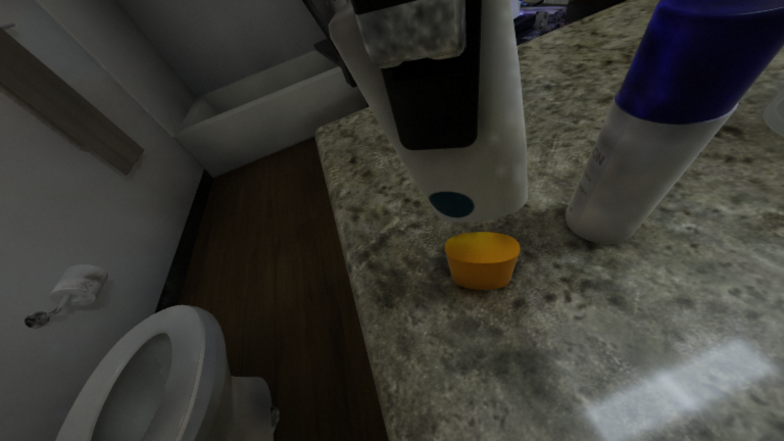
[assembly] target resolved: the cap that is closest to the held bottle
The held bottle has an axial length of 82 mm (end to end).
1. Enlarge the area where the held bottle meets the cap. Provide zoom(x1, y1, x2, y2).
zoom(360, 70, 580, 290)
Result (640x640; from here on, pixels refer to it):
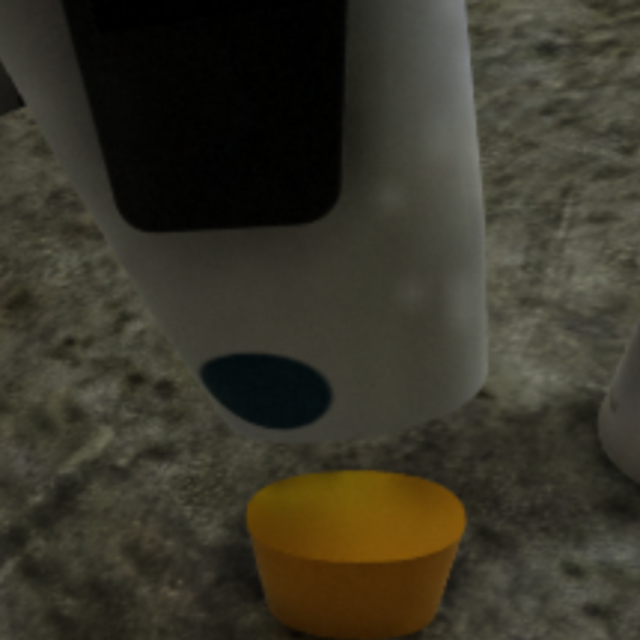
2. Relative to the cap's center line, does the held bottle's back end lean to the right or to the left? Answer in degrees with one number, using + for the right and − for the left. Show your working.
Leading end at x=343, y=385
30 mm back along its center line: x=290, y=236
If it were straight, that would be at x=345, y=218
The difference has a component of 54.2 px to the left
At about 8.53 px/mm, that's 54.2 / 8.53 = 6.4 mm
Its back end leans asin(6.4 / 30) = 12° that way, so its leading end points to the right
Answer: -12
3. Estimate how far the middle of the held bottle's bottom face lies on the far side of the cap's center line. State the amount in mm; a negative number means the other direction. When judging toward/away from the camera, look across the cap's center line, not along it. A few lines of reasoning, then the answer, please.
Leading end at x=343, y=385, cap at x=351, y=514
Gap along the axis ≈ 35.9 mm
Pushed straight on, it lands at x=342, y=516
Its miss has a component of 1.9 px nearer to the camera
Scale that way ≈ 4.5 px/mm
Offset = 1.9 / 4.5 = 0.4 mm
Answer: -0.4
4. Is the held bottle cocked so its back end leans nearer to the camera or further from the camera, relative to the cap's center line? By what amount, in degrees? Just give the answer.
nearer, 4 degrees
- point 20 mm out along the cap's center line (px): x=353, y=448
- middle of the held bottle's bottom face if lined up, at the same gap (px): x=354, y=383
